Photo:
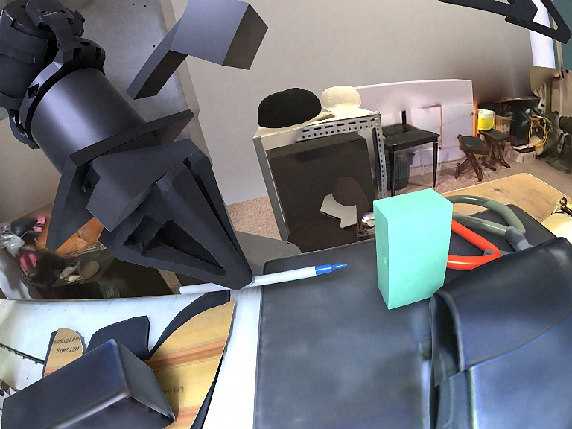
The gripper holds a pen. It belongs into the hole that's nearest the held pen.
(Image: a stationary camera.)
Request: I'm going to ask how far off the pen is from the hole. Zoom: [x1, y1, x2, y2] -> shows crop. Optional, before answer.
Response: [280, 190, 420, 330]
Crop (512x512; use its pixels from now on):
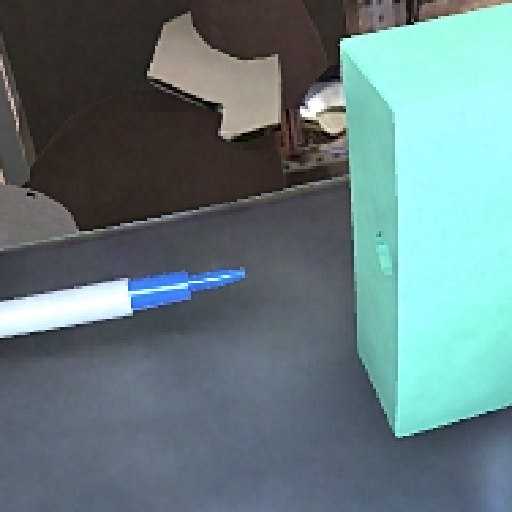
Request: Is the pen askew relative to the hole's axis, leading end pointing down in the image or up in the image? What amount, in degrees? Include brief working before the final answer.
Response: Leading end at (245, 272)
30 mm back along its center line: (57, 309)
If it were straight, that would be at (53, 312)
The difference has a component of 2.3 px up in the image
At about 6.37 px/mm, that's 2.3 / 6.37 = 0.4 mm
Its tail end leans asin(0.4 / 30) = 1° that way, so its leading end points down in the image
Final answer: 1° down
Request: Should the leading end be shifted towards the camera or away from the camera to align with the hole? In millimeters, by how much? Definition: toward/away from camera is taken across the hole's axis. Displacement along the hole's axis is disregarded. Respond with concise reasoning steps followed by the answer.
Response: Leading end at (245, 272), hole at (383, 254)
Gap along the axis ≈ 21.5 mm
Pushed straight in, it lands at (377, 241)
Its miss has a component of 3.3 px away from the camera
Scale that way ≈ 1.59 px/mm
Offset = 3.3 / 1.59 = 2.1 mm
Final answer: 2.1 mm towards
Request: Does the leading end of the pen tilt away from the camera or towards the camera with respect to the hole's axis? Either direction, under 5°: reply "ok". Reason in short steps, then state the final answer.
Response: If it were straight, the pen would be seen about 84° from end-on
It's seen about 92° from end-on
Its tail end leans 92 - 84 = 8° away from the camera, so its leading end points towards the camera
Final answer: towards
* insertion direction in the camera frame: [0.97, -0.21, -0.09]
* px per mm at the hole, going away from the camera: 1.6
